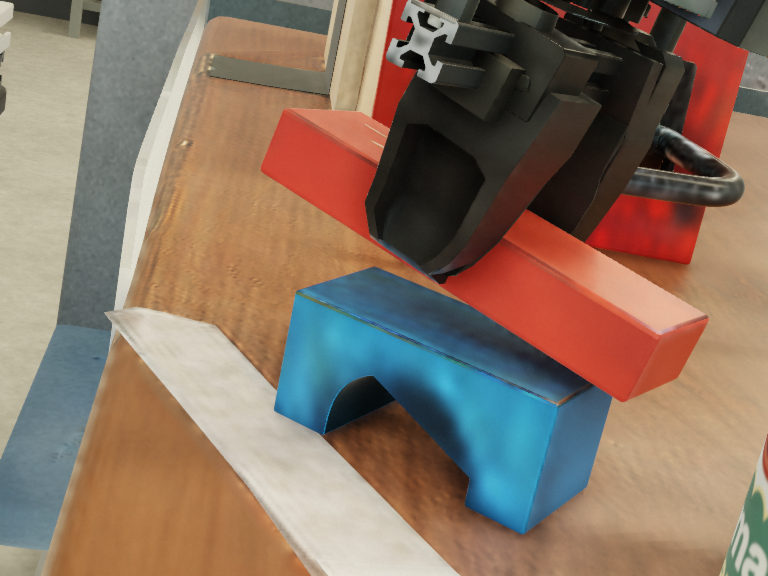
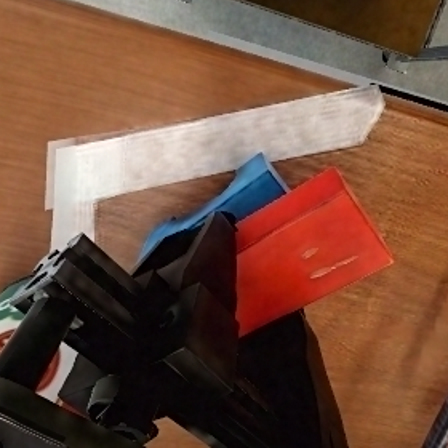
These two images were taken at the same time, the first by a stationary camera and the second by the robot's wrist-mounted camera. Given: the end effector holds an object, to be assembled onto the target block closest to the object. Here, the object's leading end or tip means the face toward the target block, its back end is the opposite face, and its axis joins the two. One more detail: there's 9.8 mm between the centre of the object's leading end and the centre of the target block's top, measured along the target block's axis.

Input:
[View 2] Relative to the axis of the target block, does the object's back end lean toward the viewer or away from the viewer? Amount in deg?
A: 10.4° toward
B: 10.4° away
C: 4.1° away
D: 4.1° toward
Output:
B
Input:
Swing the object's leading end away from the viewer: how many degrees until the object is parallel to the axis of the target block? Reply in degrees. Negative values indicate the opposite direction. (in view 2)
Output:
10.4
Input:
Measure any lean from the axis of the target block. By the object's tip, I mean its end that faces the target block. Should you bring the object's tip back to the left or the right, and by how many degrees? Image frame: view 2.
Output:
The left, 4.6°
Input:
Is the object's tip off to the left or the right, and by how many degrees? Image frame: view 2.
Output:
The right, 4.6°
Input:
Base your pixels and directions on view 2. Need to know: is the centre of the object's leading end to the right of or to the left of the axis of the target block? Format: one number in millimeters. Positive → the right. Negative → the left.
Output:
4
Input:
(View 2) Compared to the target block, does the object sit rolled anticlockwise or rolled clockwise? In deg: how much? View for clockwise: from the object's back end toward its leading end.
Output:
clockwise, 0.7°
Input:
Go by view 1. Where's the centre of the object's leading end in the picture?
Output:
(461, 273)
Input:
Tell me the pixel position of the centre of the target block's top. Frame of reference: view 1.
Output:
(457, 327)
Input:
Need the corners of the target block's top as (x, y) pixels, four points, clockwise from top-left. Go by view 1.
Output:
(292, 289), (374, 264), (624, 367), (559, 406)
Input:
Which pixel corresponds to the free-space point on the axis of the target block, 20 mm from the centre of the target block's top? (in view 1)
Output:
(479, 232)
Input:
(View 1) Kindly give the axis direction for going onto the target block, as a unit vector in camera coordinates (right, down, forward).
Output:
[-0.20, 0.92, 0.34]
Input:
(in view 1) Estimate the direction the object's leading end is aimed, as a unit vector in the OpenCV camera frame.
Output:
[-0.39, 0.86, 0.33]
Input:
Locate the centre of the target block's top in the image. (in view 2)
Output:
(224, 249)
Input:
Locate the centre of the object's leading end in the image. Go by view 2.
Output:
(238, 265)
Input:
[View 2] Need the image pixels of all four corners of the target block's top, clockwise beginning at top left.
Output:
(131, 268), (268, 168), (316, 230), (185, 322)
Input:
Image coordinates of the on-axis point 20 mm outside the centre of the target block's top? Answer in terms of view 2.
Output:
(224, 283)
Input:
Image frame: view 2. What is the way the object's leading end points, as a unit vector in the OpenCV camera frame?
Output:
[0.00, -0.42, 0.91]
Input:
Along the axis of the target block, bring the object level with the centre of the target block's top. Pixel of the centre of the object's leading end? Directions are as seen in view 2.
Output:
(237, 250)
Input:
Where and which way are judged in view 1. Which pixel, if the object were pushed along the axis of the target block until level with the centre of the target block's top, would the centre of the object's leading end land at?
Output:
(451, 318)
